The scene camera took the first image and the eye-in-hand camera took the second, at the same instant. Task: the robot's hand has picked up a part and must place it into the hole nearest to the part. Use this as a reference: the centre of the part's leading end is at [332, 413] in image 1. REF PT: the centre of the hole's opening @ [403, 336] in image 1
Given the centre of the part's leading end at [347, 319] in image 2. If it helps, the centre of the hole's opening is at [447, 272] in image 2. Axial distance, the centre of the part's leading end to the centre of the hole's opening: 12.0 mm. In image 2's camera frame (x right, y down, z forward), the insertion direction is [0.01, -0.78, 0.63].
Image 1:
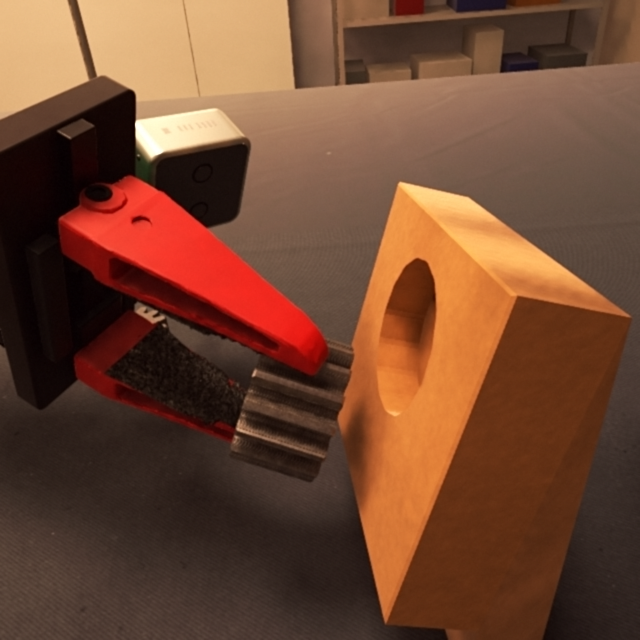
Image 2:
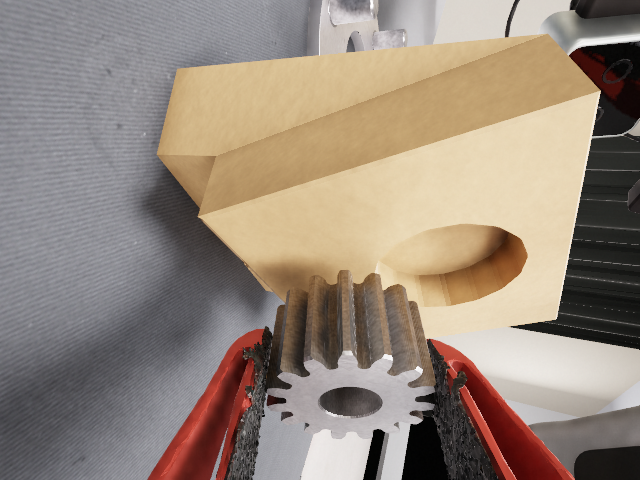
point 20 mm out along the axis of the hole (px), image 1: [333, 324]
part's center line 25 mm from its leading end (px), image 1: [253, 388]
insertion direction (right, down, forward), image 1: [0.97, 0.17, 0.19]
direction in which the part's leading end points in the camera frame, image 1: [0.95, 0.31, 0.03]
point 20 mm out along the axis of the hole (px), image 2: [463, 334]
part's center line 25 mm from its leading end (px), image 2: [349, 401]
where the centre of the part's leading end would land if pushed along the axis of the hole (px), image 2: [345, 285]
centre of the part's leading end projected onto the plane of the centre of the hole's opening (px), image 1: [370, 419]
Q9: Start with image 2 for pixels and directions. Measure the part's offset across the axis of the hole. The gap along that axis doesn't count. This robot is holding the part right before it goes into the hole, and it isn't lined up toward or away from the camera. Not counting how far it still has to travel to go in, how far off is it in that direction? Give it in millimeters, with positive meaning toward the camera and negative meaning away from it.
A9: -0.8 mm
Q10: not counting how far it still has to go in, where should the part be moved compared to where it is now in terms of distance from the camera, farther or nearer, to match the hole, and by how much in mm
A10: nearer, 0.8 mm
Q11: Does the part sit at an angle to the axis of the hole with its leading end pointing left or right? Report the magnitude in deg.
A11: left, 1.8 degrees
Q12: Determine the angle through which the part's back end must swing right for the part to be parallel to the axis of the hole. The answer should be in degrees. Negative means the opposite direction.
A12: -1.8
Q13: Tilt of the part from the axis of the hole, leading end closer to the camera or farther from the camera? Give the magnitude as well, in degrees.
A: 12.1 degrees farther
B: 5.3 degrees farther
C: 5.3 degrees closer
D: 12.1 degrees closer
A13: A
